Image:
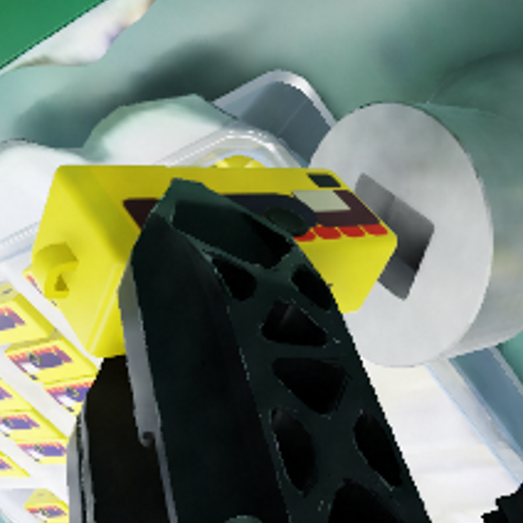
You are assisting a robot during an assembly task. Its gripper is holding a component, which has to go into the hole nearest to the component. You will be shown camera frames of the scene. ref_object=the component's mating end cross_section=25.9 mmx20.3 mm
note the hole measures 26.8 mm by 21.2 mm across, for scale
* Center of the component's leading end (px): (347, 239)
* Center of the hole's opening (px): (382, 236)
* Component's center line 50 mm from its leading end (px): (133, 256)
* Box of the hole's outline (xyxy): [334, 170, 436, 304]
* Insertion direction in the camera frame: [0.67, -0.08, 0.74]
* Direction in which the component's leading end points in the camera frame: [0.65, -0.08, 0.76]
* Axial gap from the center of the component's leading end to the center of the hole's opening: 17.6 mm
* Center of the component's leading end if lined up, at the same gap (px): (327, 241)
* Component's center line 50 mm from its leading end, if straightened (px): (129, 257)
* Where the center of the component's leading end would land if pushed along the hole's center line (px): (402, 234)
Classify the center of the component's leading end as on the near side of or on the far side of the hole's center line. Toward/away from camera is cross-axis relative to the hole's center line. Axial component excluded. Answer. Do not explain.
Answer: Near side
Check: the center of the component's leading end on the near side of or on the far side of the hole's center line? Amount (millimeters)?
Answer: Near side, 6.5 mm
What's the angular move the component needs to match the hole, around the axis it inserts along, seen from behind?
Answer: 9 degrees counterclockwise
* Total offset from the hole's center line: 6.5 mm
